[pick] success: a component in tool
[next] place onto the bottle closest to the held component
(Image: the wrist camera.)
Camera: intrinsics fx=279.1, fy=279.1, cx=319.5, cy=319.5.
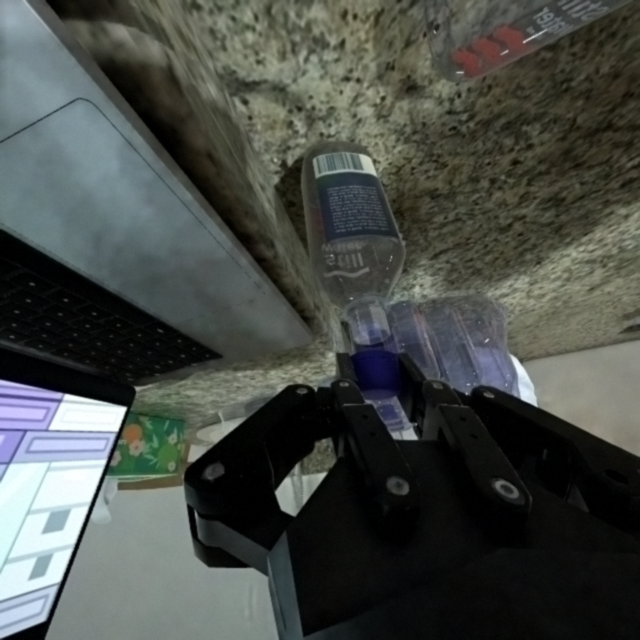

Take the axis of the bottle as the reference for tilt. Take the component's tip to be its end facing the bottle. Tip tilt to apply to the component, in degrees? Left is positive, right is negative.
+6.4°
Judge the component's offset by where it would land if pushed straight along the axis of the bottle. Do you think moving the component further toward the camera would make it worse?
Yes
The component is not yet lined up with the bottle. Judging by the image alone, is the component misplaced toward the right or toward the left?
Toward the left
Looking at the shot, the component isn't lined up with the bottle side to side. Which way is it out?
Left
